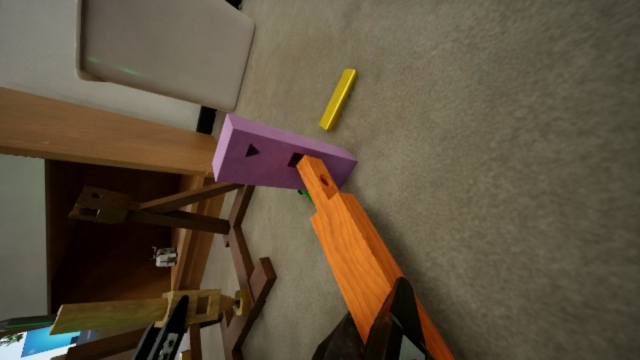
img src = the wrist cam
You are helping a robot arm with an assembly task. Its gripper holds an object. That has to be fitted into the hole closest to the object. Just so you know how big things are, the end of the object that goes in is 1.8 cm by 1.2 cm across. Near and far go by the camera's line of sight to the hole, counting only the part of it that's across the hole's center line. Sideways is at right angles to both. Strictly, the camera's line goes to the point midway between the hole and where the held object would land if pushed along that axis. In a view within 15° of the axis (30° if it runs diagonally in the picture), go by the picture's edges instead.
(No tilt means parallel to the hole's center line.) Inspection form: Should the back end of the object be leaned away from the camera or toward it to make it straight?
The back end should be leaned 9° toward the camera.
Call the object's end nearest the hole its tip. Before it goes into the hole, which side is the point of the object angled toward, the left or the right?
It's angled toward the right.
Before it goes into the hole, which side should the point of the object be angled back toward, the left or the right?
It should be angled back toward the left.
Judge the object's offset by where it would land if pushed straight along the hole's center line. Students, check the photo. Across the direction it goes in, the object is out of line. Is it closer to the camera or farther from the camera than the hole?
Farther
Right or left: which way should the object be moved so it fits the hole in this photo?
left
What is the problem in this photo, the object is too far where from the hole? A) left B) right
B
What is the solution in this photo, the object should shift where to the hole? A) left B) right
A
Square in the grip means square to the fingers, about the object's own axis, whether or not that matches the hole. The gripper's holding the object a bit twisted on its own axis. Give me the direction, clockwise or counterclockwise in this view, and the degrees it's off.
Clockwise, 8°
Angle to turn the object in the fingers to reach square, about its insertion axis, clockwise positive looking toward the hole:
-8°
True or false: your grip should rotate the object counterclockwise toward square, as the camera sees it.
True
